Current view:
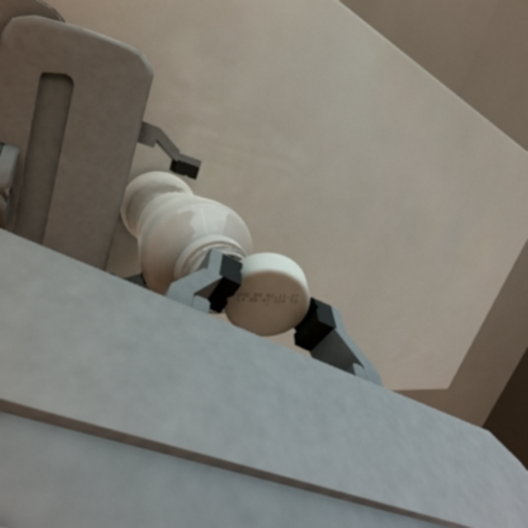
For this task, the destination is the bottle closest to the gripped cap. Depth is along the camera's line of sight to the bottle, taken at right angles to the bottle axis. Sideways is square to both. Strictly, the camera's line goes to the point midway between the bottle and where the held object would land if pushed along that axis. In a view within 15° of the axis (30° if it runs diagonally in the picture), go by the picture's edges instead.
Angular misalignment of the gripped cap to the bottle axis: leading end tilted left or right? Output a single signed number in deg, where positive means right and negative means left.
23
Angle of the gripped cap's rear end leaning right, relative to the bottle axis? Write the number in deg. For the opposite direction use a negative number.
-23
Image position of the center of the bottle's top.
(223, 284)
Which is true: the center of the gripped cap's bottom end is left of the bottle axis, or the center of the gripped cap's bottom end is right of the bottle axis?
right
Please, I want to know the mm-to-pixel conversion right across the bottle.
2.1
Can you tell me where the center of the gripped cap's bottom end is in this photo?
(265, 288)
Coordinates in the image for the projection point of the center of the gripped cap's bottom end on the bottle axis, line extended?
(235, 298)
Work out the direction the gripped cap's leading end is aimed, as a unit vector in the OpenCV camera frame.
[-0.06, -0.52, 0.86]
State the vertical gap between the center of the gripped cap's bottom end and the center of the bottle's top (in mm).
16.1 mm
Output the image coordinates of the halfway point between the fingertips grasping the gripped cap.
(269, 287)
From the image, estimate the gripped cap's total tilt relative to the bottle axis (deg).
24 degrees
